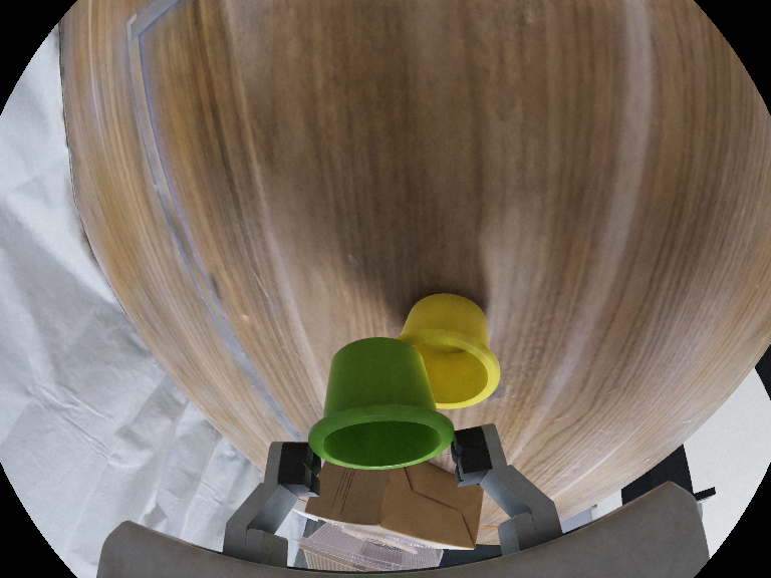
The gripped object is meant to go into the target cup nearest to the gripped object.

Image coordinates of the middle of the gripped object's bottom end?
[377, 368]

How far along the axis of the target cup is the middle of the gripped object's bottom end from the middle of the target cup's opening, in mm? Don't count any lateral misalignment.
8 mm

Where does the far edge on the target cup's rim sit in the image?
[428, 402]

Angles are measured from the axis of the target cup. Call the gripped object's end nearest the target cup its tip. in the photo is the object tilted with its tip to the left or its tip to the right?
left

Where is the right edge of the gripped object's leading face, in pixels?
[422, 368]

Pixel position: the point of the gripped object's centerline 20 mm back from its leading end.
[379, 409]

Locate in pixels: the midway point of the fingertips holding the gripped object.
[382, 441]

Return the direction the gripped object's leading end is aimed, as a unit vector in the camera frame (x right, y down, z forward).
[-0.07, -0.59, 0.81]

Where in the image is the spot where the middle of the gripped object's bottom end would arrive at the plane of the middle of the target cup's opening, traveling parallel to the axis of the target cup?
[381, 355]

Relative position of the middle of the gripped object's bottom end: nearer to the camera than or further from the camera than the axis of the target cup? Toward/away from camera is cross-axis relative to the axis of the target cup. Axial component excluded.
nearer

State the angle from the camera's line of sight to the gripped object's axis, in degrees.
52

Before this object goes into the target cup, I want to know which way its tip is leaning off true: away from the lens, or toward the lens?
Away from the lens

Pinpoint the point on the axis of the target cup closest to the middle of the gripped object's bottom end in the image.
[435, 391]

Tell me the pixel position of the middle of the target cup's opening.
[438, 378]
